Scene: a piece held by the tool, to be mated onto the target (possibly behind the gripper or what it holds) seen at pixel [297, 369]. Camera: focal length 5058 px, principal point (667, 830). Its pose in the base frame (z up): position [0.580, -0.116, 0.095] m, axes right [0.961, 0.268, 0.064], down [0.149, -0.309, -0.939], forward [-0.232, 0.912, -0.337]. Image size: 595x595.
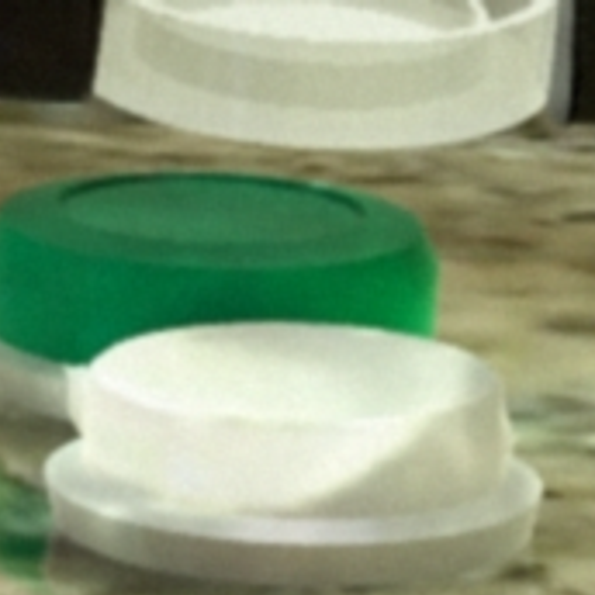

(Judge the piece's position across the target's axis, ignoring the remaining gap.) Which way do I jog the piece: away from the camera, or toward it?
toward
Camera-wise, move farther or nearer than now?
Nearer
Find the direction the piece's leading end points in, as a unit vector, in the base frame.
[-0.05, 0.10, -0.99]
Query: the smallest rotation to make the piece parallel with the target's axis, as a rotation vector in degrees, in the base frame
[-6, -3, 0]
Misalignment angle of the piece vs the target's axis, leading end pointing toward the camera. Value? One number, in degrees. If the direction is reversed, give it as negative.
-6
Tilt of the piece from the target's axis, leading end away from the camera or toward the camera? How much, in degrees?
Away, 6 degrees
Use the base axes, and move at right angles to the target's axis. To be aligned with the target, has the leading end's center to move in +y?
No
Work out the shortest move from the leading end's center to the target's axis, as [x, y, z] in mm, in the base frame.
[0.5, -1.7, 0.0]
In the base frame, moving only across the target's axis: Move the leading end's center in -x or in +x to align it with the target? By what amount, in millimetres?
0 mm
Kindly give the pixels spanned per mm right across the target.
15.5
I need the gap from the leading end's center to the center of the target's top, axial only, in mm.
19 mm
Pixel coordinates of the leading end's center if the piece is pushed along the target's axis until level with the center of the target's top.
(299, 362)
